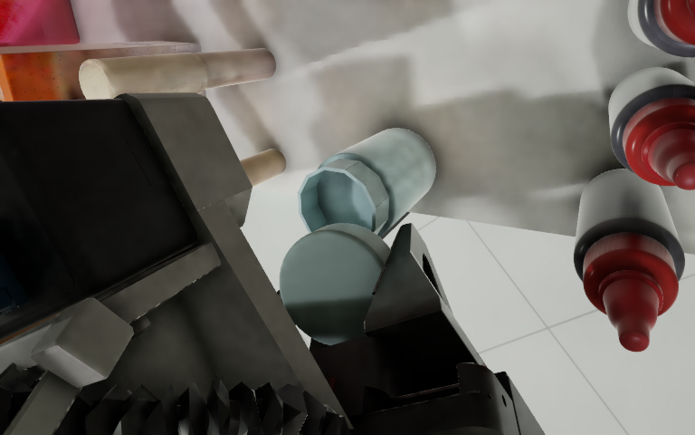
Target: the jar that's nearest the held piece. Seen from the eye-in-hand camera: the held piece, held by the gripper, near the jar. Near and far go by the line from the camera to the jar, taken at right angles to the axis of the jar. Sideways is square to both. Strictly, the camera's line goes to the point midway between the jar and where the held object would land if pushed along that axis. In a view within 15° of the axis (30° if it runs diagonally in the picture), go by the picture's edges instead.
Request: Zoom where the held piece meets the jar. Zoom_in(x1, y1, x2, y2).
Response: zoom_in(190, 140, 480, 430)
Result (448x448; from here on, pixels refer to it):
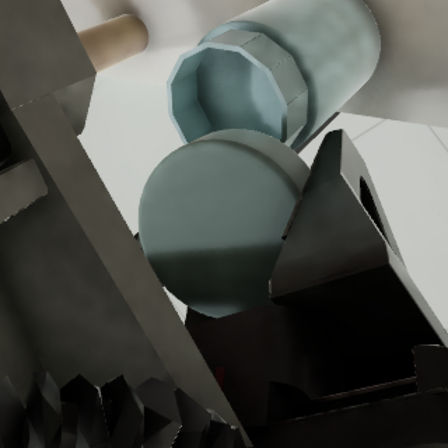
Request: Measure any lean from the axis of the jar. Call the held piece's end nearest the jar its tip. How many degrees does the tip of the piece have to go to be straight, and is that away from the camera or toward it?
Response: 15°, toward the camera
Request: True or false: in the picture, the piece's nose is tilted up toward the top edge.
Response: False
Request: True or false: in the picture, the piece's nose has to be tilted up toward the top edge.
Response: True
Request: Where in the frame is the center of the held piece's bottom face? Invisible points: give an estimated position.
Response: [243, 212]
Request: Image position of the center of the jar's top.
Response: [224, 110]
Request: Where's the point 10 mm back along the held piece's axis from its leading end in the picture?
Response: [228, 224]
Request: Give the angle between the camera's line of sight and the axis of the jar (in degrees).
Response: 37
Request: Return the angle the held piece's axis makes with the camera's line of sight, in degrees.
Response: 26
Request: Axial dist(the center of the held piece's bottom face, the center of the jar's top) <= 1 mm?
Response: no
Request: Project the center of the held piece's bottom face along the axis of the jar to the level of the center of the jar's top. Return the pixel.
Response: [268, 188]
